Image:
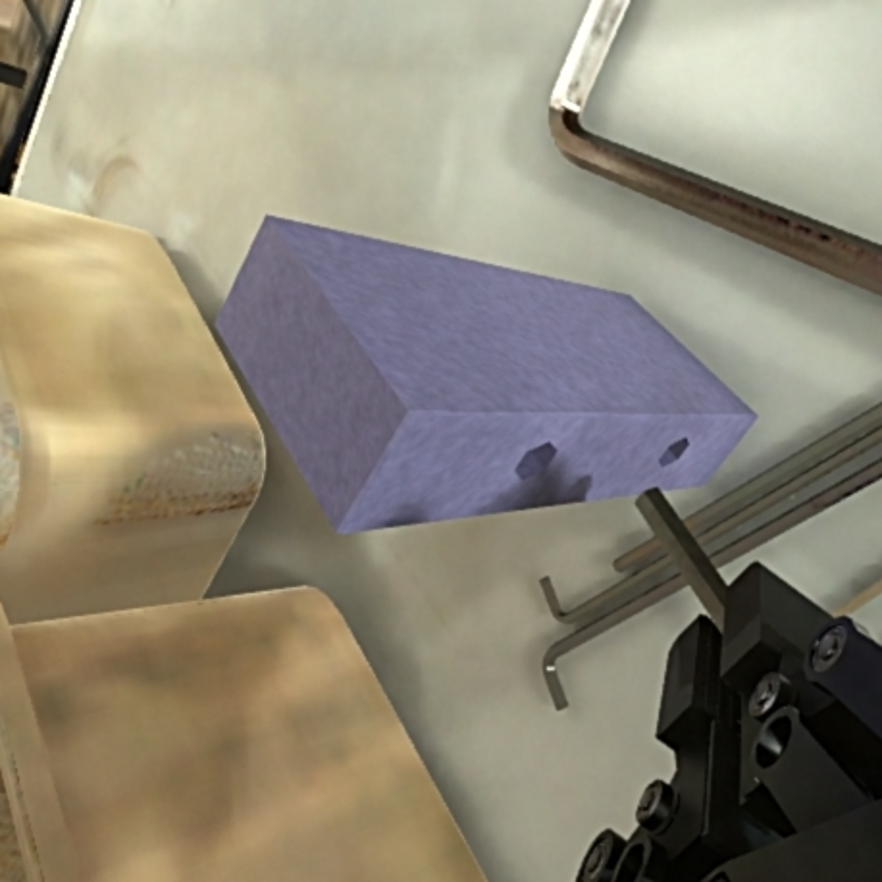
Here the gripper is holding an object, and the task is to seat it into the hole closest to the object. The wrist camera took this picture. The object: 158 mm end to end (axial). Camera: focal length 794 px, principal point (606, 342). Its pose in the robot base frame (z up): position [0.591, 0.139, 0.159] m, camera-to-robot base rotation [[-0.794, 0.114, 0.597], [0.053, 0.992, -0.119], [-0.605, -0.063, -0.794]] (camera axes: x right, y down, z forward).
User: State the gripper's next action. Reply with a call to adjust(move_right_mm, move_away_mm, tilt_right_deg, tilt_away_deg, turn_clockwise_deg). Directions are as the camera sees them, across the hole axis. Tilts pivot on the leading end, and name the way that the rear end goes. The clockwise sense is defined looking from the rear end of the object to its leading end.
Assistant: adjust(-9.6, -7.5, 6, 4, 0)

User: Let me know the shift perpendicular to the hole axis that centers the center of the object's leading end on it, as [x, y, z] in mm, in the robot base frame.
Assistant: [3.0, 3.1, 11.4]

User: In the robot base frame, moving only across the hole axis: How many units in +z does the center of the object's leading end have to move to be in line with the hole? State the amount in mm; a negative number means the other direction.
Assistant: +11

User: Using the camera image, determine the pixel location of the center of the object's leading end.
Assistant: (646, 496)

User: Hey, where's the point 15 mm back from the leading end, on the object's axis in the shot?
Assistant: (700, 574)

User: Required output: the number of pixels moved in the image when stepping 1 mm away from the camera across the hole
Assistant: 3.0

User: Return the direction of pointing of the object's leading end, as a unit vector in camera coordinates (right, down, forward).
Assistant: [-0.50, -0.65, 0.57]

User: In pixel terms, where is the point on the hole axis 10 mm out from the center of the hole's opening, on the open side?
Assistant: (573, 507)

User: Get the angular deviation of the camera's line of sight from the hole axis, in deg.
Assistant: 62°

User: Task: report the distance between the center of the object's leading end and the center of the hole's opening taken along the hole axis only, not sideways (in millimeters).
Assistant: 13 mm

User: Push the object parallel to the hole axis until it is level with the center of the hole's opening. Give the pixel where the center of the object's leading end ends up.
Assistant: (595, 438)

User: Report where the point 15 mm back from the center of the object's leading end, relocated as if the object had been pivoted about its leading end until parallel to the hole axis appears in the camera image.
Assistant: (710, 568)

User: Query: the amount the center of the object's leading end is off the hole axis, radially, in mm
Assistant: 12 mm
